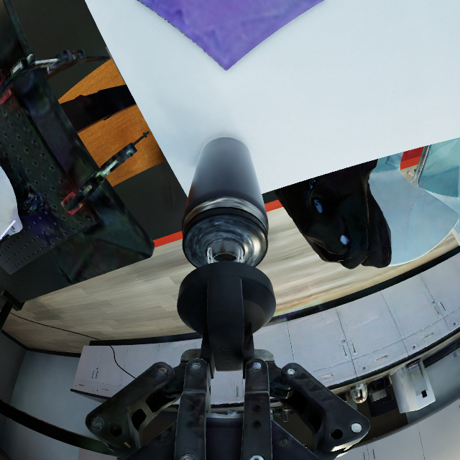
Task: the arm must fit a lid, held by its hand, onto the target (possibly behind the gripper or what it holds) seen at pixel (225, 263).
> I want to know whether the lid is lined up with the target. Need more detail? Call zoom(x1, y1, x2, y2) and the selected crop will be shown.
zoom(130, 240, 300, 410)
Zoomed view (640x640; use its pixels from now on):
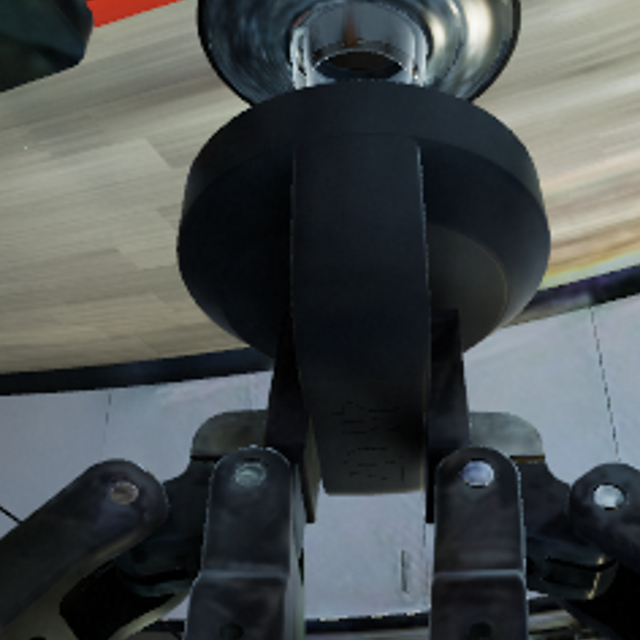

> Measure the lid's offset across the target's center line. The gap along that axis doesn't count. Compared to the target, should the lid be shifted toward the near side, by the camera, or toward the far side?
Toward the near side, 13.3 mm.

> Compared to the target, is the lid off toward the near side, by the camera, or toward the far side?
Toward the far side, 13.3 mm.

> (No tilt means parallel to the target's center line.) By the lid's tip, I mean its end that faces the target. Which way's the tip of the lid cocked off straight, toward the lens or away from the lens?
Away

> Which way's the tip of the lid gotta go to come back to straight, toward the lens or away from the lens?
Toward
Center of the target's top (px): x=359, y=89
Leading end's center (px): x=362, y=214
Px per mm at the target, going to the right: 4.6
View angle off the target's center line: 47 degrees
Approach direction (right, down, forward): [-0.02, -0.63, 0.78]
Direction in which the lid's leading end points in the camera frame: [-0.03, -0.53, 0.85]
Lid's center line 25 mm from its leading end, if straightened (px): x=363, y=318
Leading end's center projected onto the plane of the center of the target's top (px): x=362, y=128
